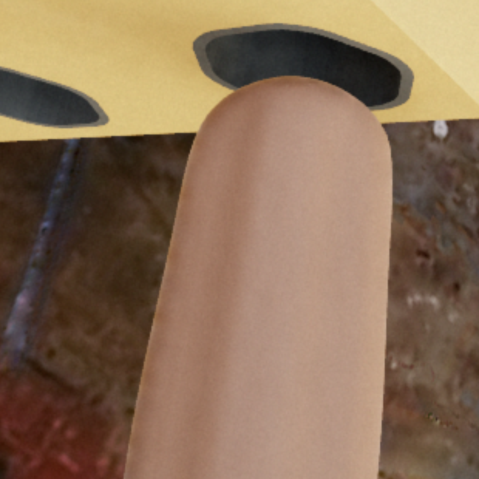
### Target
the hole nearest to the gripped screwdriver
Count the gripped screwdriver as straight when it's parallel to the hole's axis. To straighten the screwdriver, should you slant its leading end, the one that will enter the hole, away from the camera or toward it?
toward
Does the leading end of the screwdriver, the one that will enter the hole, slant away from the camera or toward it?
away
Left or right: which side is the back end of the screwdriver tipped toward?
Right
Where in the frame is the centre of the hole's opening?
[303, 73]
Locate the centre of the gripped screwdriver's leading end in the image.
[299, 106]
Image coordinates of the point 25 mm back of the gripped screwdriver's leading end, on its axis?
[281, 258]
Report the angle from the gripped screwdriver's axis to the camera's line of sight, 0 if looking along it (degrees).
60°
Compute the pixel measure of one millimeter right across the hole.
6.1
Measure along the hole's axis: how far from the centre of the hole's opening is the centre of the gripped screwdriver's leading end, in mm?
6 mm
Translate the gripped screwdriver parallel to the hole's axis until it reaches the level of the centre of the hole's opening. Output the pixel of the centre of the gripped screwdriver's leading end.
[305, 73]
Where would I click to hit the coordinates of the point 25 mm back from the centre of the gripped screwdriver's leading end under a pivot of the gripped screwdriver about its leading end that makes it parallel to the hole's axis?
[272, 265]
